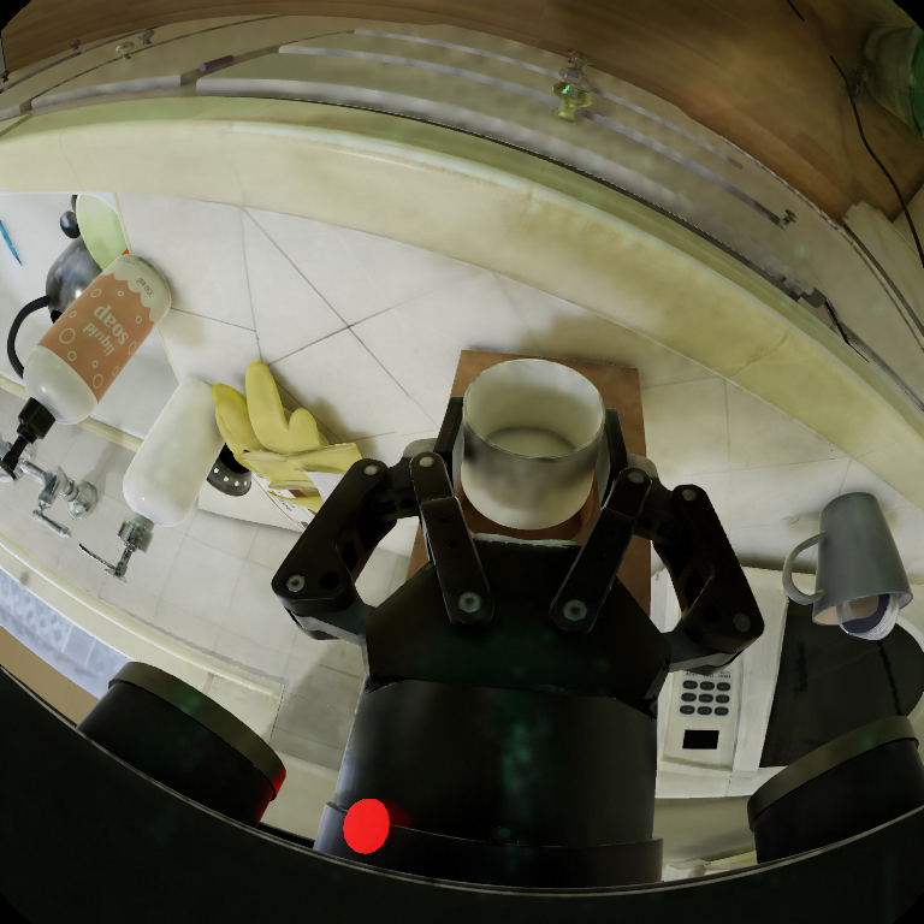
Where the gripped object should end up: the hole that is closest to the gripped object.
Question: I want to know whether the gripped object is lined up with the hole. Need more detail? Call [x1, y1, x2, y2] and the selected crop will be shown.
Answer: [400, 370, 670, 640]
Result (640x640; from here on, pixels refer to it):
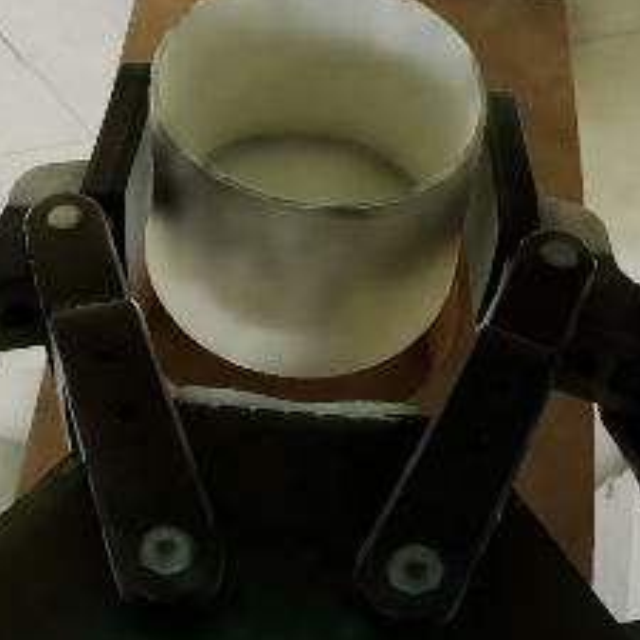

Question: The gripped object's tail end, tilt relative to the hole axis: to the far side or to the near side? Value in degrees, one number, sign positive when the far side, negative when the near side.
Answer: -1

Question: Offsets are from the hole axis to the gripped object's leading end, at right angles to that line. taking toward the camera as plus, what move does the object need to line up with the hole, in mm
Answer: +5.7 mm

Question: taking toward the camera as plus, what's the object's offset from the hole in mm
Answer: -5.7 mm
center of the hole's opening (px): [294, 286]
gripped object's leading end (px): [299, 250]
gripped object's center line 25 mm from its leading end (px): [306, 181]
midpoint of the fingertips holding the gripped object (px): [313, 107]
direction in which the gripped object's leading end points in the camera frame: [0.07, 0.52, 0.85]
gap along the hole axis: 4.9 mm
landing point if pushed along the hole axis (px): [298, 262]
